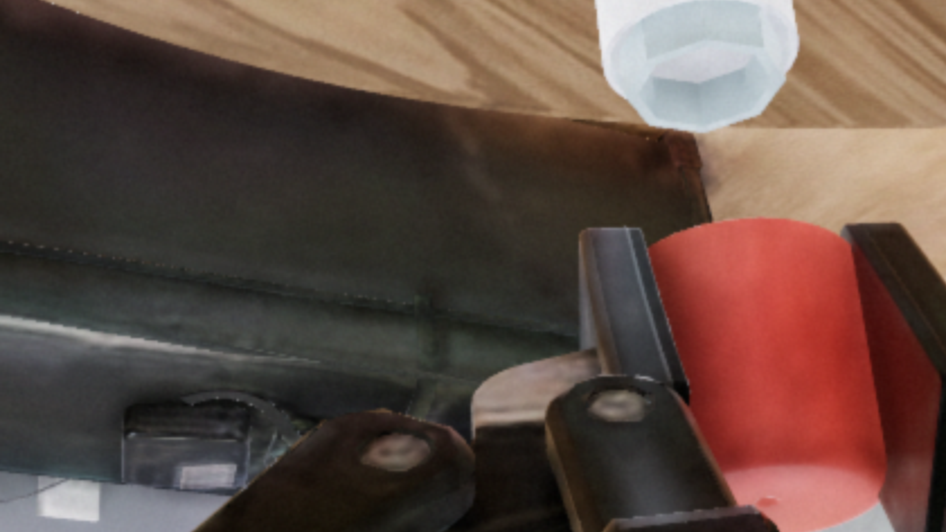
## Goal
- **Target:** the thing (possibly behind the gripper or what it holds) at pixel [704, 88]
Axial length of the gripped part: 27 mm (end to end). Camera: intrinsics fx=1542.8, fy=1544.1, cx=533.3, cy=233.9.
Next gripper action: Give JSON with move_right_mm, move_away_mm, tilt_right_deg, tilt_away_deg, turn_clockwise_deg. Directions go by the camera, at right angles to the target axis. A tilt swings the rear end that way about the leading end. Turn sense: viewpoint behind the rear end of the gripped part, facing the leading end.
{"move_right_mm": -0.6, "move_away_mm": -2.0, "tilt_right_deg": 1, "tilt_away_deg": 0, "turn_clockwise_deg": 0}
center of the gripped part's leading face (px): (737, 276)
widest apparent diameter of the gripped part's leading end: 239 px
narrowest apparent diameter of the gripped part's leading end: 110 px
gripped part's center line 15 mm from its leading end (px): (754, 400)
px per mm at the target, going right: 8.5
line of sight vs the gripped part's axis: 62.3 degrees
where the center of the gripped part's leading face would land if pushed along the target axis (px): (711, 97)
